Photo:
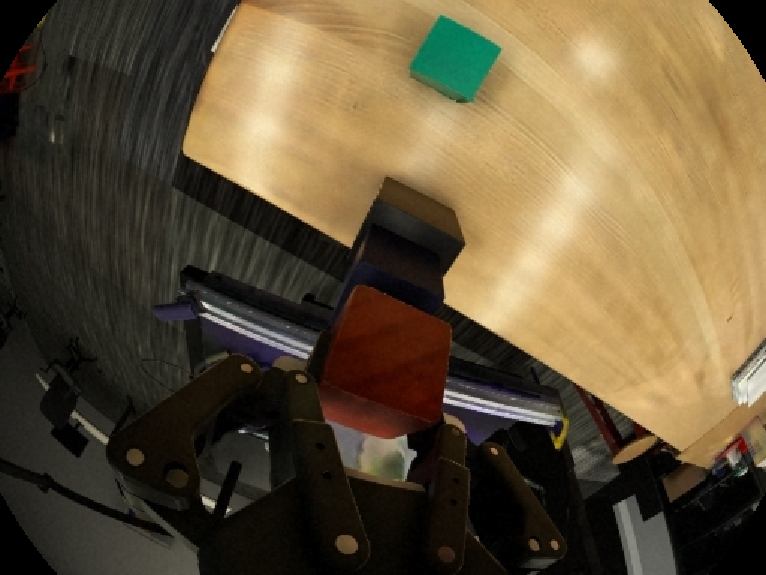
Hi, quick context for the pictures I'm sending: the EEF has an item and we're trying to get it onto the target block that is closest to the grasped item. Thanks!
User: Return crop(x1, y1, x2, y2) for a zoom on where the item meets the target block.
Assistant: crop(220, 180, 500, 460)
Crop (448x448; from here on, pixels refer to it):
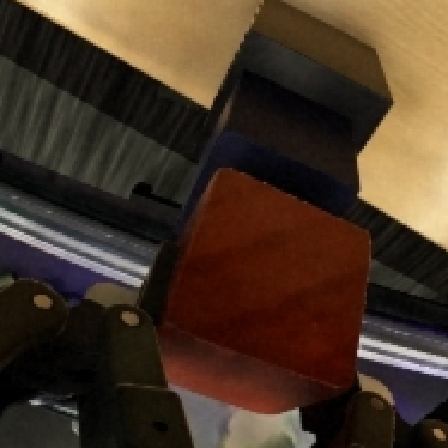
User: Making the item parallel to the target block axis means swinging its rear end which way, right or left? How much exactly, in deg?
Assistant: right, 6 deg
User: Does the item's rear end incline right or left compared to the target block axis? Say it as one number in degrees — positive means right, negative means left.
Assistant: -6
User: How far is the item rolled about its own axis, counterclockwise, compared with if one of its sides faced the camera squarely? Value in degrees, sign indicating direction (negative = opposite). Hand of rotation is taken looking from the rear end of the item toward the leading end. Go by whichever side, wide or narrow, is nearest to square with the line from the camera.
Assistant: -16
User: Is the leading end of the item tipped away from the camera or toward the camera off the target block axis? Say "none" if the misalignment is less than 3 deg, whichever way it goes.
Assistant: toward
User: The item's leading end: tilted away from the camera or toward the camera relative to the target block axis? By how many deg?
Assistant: toward, 15 deg
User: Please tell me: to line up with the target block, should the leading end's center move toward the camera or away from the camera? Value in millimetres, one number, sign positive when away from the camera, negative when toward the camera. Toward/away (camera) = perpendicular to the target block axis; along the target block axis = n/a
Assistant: -0.9
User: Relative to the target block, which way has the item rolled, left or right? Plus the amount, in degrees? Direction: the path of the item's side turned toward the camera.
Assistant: 0 deg
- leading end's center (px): (265, 237)
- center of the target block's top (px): (261, 213)
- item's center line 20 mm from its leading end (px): (251, 291)
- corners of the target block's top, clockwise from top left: (223, 127), (361, 191), (291, 282), (171, 232)
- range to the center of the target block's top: 16.3 cm
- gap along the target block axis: 10.6 mm
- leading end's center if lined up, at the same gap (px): (257, 234)
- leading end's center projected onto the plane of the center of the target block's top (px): (268, 217)
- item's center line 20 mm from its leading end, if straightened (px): (259, 282)
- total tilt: 16 deg
